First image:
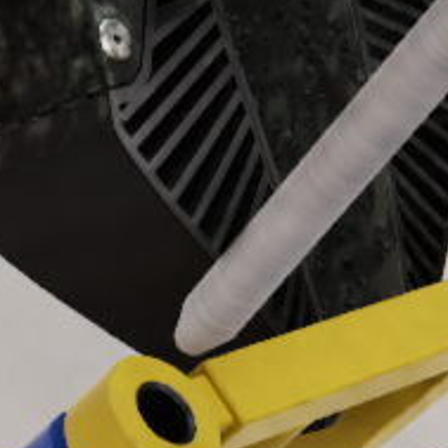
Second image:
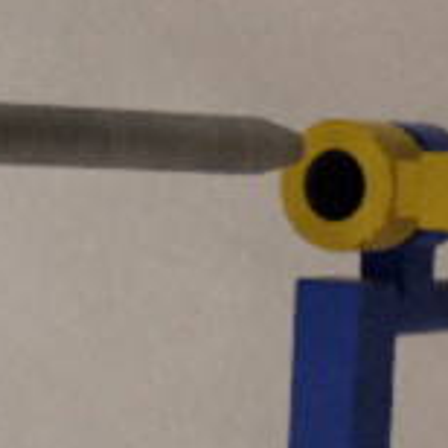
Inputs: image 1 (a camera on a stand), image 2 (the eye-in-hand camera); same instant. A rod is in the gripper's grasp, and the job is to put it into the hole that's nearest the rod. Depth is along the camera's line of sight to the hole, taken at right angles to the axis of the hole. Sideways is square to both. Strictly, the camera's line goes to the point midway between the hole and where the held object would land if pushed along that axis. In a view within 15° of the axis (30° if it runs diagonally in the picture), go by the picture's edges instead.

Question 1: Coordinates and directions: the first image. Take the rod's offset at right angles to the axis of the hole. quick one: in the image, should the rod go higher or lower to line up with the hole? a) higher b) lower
b
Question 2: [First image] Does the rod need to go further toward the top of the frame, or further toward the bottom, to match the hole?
Further toward the bottom
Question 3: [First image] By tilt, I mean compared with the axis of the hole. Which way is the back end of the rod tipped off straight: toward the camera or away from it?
The back end is tipped toward the camera.
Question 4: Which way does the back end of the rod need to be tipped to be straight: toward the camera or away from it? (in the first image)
The back end needs to be tipped away from the camera.
